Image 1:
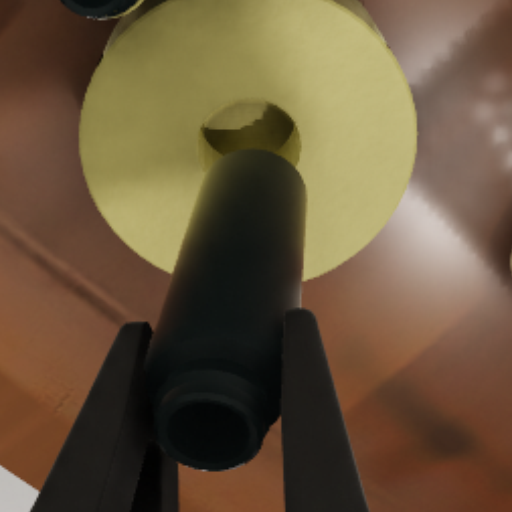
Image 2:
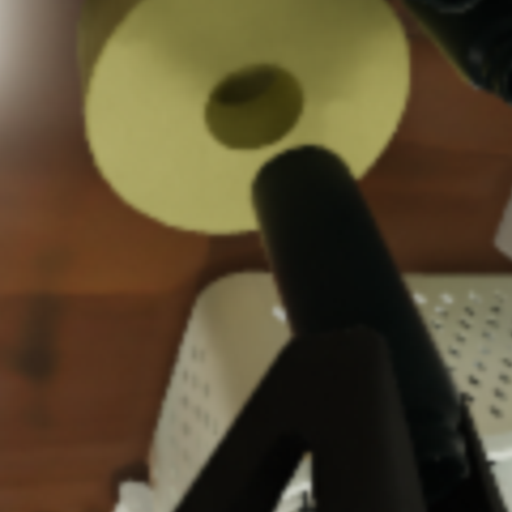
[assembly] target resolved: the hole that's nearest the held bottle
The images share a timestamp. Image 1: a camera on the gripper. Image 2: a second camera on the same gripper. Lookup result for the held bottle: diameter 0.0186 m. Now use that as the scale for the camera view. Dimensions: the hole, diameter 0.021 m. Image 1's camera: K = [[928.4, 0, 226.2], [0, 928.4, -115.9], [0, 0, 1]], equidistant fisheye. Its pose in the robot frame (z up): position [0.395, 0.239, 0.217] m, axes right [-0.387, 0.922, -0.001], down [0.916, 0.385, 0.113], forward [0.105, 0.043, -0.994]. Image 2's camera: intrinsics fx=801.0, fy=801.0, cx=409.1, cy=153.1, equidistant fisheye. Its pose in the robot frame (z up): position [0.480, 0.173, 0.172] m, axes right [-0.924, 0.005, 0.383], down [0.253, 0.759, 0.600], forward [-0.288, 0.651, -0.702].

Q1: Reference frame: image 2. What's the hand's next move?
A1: Swing the held bottle's back end 2° to the right and 6° further from the camera, pivoting on its leading end. Move the held bottle 2.0 mm to the left. Then guide it straight in.
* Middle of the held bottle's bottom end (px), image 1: (253, 195)
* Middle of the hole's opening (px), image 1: (248, 147)
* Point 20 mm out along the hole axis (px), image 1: (251, 189)
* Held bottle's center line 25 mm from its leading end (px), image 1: (239, 268)
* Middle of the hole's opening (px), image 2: (254, 108)
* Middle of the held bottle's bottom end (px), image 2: (300, 187)
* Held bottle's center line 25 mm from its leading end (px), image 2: (337, 280)
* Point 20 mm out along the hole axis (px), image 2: (280, 169)
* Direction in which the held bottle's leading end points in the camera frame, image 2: [-0.33, -0.54, 0.77]
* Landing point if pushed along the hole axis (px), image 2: (263, 104)
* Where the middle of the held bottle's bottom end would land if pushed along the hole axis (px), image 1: (249, 138)
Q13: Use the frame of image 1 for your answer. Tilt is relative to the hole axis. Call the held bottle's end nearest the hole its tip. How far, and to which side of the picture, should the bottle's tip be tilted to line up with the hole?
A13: 6° to the left
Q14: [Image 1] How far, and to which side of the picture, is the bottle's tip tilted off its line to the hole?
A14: 6° to the right
